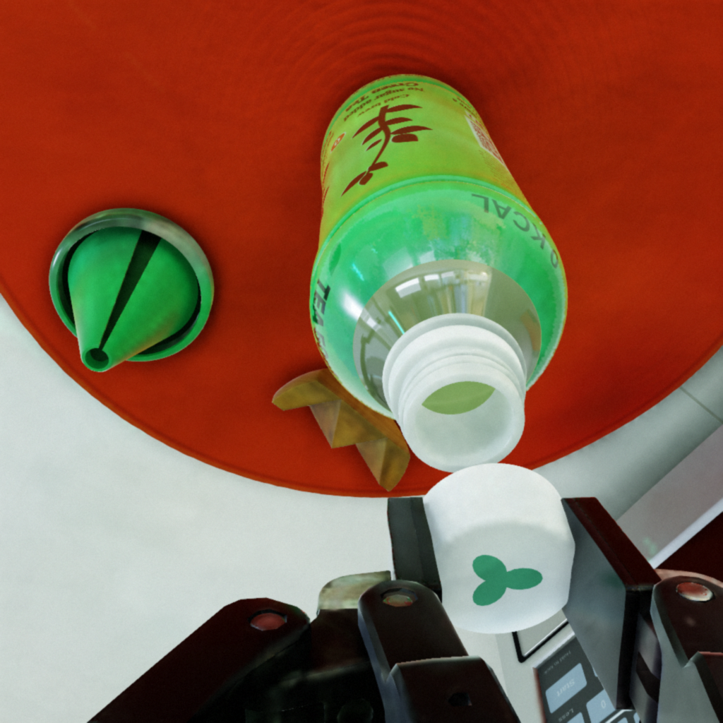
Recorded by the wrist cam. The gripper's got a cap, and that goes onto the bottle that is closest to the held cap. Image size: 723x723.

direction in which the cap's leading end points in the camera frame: [-0.02, -0.51, 0.86]
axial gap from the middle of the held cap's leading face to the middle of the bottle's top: 14.6 mm
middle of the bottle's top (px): (464, 425)
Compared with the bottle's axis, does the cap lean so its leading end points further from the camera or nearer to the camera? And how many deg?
1 degree nearer
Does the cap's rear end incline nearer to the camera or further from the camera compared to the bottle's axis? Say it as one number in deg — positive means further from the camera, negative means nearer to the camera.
+1
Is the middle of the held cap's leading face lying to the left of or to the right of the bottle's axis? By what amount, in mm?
0.4 mm right
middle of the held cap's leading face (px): (488, 521)
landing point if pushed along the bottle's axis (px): (478, 477)
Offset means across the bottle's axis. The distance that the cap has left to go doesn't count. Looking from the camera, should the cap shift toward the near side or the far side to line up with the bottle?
Near side
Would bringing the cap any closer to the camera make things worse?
No
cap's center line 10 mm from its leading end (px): (496, 556)
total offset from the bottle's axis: 14.0 mm
